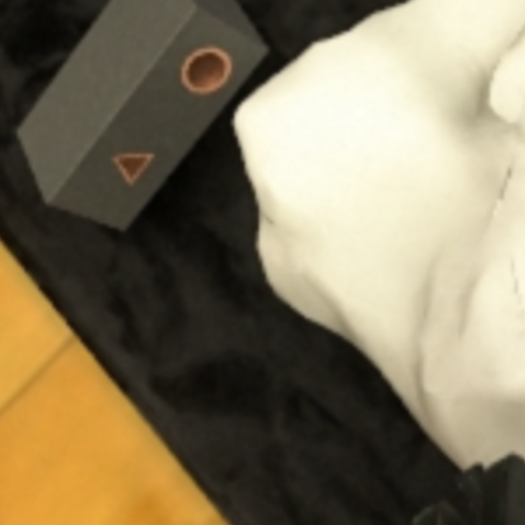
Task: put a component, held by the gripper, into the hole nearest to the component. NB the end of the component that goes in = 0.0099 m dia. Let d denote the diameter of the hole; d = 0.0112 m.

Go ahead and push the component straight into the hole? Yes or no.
No. Tilt the component's rear end 23 deg to the near side, pivoting on its leading end. Shift the component 3 mm left and 2 mm to the near side. Then guide it straight in.
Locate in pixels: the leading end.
(467, 469)
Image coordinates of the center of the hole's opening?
(206, 70)
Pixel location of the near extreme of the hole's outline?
(197, 56)
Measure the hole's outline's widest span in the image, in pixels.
41
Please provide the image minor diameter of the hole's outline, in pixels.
34
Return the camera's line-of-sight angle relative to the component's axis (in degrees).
89
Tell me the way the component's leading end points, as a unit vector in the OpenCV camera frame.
[-0.52, -0.84, 0.16]
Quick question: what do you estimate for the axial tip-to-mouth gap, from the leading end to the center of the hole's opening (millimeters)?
140
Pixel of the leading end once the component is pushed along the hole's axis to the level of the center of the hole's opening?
(218, 69)
